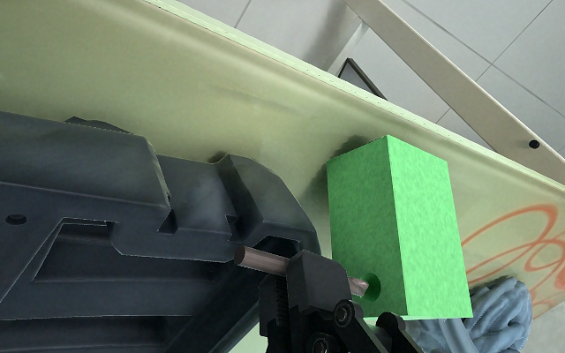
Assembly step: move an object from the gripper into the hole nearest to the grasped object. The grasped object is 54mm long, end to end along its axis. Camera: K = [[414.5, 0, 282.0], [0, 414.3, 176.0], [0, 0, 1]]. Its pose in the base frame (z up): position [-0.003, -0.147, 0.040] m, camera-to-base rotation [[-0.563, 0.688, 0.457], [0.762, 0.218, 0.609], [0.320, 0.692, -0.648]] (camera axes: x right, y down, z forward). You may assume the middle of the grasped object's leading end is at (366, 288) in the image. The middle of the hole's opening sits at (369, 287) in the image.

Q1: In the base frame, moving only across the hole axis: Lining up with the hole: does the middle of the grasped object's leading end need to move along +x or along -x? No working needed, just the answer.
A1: +x

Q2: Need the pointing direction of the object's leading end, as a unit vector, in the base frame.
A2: [0.04, 0.99, 0.12]

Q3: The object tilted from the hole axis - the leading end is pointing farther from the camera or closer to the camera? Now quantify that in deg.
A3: closer, 2°

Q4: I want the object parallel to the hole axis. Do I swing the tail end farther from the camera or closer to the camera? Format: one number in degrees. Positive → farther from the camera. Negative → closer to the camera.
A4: -2

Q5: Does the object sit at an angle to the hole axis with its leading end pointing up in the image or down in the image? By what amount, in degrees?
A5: down, 7°

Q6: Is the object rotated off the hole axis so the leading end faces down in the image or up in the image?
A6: down

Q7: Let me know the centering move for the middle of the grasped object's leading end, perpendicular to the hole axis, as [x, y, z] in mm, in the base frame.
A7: [1.9, 0.0, -2.1]

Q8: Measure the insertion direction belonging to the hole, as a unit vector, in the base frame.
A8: [0.00, 1.00, 0.00]

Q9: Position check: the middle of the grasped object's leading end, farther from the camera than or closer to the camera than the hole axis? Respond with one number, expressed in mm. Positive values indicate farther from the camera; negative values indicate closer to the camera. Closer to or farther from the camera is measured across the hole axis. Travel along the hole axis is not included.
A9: -2.8

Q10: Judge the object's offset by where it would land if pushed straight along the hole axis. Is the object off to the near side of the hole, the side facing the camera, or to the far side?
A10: near
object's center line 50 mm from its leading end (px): (250, 257)
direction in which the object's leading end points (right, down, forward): [0.77, 0.33, 0.55]
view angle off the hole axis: 38°
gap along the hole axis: 5.1 mm
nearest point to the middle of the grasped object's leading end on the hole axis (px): (360, 286)
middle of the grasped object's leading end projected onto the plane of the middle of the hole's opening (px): (375, 289)
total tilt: 7°
